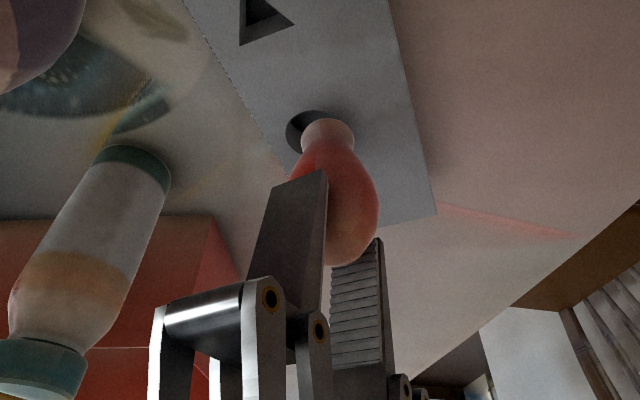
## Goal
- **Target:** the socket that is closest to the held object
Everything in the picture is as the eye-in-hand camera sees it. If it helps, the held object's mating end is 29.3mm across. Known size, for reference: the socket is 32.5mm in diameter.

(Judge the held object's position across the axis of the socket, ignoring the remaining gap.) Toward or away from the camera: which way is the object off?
Toward the camera

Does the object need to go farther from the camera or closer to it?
Farther from the camera, by 5.9 mm.
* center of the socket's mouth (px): (314, 135)
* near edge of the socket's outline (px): (314, 110)
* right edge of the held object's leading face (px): (353, 138)
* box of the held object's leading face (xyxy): [301, 117, 352, 158]
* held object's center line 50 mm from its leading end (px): (329, 210)
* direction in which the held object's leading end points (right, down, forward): [-0.01, -0.73, 0.68]
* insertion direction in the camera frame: [0.01, -0.73, 0.68]
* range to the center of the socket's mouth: 21.5 cm
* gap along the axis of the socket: 10.5 mm
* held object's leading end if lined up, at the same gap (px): (314, 147)
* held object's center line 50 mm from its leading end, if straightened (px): (328, 210)
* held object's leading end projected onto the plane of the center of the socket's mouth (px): (327, 126)
